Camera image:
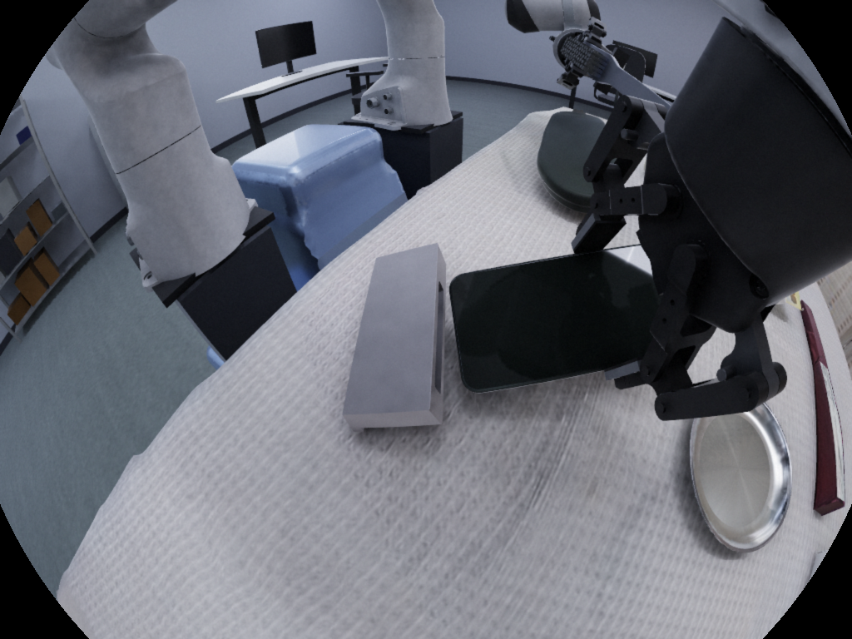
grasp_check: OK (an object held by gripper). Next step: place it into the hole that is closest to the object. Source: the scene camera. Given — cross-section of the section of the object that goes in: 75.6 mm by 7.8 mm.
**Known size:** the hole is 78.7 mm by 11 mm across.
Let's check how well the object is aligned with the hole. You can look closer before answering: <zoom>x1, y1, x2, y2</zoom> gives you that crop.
<zoom>380, 150, 720, 490</zoom>
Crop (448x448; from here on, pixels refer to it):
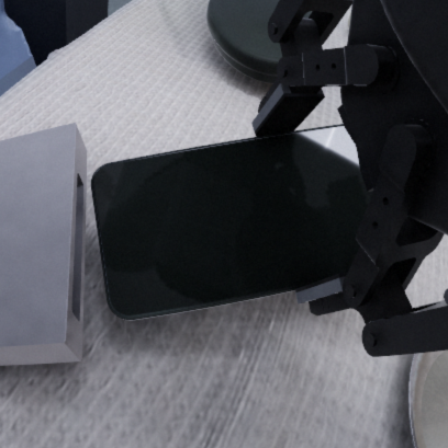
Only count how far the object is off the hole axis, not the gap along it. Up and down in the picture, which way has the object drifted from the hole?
Down
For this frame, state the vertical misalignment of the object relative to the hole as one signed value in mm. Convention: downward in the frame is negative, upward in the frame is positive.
-2.8 mm
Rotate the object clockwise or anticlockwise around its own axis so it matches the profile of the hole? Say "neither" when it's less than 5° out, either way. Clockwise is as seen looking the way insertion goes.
Clockwise
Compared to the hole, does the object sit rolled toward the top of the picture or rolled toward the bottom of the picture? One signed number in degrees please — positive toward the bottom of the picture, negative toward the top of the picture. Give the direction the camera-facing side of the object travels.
22
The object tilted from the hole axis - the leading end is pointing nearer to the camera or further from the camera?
Nearer
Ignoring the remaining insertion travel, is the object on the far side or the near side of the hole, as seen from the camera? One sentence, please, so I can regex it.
It is on the far side.
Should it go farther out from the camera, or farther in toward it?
Farther in toward the camera, 4.1 mm.
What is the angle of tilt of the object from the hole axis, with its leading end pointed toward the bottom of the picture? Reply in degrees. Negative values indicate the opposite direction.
0
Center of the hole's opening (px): (78,239)
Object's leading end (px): (99,242)
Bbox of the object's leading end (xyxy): [88, 175, 109, 312]
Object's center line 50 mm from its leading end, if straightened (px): (206,224)
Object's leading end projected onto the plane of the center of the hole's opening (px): (81,245)
